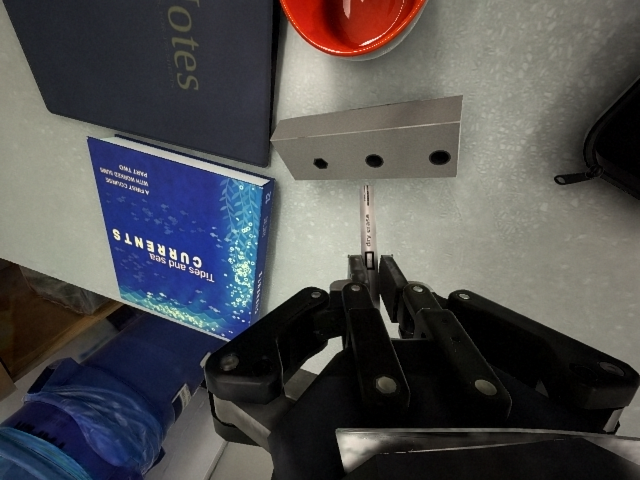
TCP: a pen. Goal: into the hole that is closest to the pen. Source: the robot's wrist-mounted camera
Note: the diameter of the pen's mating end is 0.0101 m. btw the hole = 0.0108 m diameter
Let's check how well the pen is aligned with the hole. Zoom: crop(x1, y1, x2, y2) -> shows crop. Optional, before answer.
crop(320, 150, 420, 250)
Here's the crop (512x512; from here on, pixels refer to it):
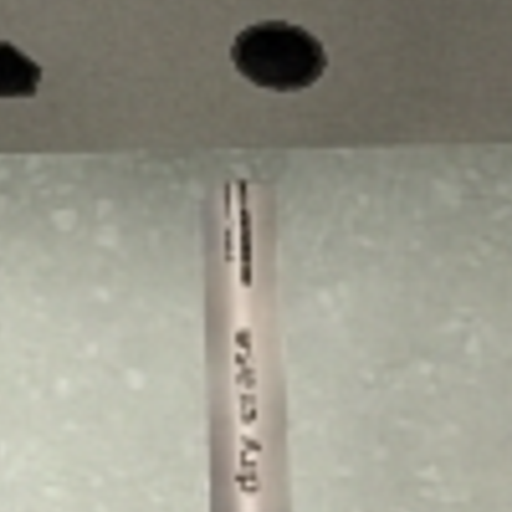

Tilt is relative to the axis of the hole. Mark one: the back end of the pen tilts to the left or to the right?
right

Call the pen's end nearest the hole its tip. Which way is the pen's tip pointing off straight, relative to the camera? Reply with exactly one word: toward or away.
toward

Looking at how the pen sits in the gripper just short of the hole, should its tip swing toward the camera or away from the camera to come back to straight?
Its tip should swing 5° away from the camera.

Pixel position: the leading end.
[238, 198]

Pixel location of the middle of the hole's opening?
[278, 56]

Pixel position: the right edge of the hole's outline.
[316, 65]

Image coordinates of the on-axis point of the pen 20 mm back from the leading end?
[243, 331]

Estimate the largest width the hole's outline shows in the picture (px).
77

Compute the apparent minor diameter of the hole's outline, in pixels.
55

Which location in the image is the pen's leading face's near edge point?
[244, 177]

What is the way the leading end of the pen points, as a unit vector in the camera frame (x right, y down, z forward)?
[0.02, -0.93, 0.36]

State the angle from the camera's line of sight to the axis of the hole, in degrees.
47

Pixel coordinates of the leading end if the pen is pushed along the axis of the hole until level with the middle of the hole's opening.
[274, 65]

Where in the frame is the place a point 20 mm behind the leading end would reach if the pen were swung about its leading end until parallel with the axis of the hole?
[205, 319]
